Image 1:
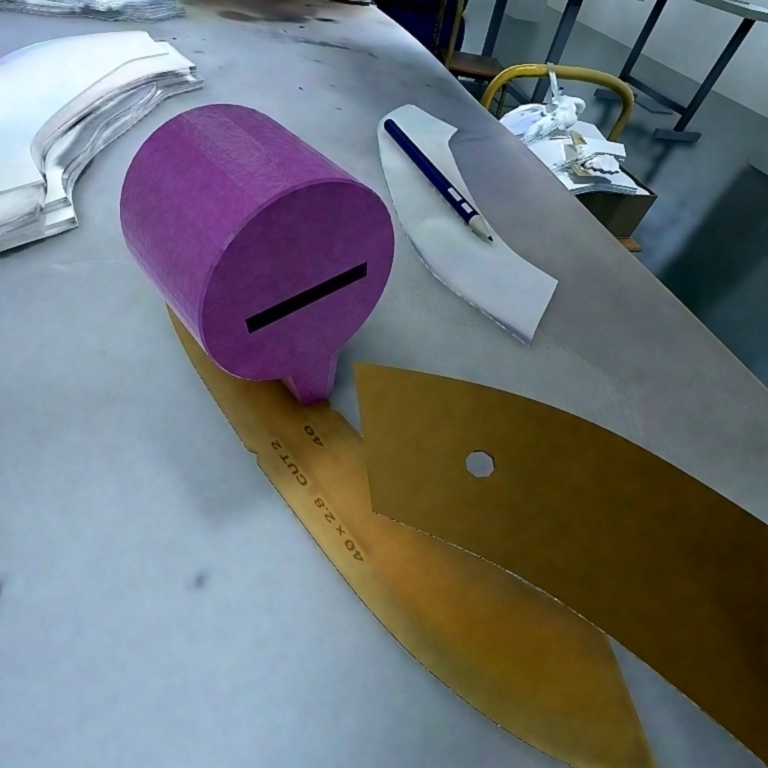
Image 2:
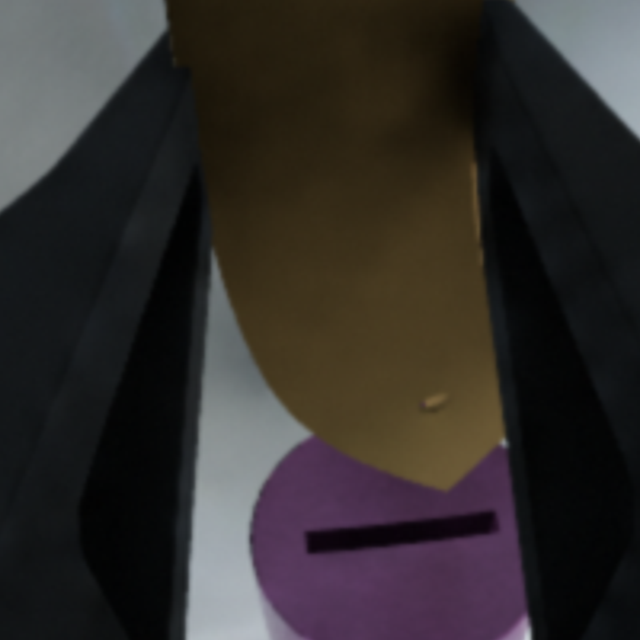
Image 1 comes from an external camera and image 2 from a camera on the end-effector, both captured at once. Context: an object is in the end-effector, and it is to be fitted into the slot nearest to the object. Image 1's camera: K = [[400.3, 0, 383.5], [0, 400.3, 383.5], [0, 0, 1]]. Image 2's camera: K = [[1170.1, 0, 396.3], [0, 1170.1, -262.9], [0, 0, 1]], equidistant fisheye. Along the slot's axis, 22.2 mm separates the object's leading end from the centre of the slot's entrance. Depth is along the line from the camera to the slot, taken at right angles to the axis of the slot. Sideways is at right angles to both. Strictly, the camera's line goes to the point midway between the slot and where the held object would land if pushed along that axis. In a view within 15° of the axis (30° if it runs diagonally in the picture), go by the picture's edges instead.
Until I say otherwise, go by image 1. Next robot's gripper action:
Turn the object 11 degrees clockwise, as seen from its rear end. Shift the object 3.9 mm toward the top of the picture and 4.6 mm to the far side. Then push it straight in.
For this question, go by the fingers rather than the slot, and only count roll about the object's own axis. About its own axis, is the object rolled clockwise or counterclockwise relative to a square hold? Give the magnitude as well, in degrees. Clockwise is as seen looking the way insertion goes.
Counterclockwise, 17 degrees
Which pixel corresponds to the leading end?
(353, 362)
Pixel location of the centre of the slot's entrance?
(311, 295)
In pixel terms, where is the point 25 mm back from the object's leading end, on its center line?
(444, 452)
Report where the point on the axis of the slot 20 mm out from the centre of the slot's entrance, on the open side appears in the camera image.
(367, 349)
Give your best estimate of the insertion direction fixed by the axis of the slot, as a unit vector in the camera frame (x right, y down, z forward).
[-0.66, -0.65, 0.39]
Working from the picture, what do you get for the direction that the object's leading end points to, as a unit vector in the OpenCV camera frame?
[-0.66, -0.65, 0.37]
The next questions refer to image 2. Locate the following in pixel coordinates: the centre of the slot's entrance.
(402, 533)
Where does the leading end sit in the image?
(445, 488)
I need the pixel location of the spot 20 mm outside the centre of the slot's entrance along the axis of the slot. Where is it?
(406, 487)
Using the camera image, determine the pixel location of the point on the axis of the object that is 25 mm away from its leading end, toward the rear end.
(453, 413)
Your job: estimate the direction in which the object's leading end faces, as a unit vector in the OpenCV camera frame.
[-0.01, 0.89, 0.46]
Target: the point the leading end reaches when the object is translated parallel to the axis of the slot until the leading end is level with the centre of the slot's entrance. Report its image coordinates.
(437, 540)
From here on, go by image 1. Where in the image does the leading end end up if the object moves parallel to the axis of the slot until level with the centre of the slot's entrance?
(289, 298)
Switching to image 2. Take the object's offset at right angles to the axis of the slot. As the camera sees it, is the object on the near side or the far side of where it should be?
the near side
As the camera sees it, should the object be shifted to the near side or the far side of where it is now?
the far side
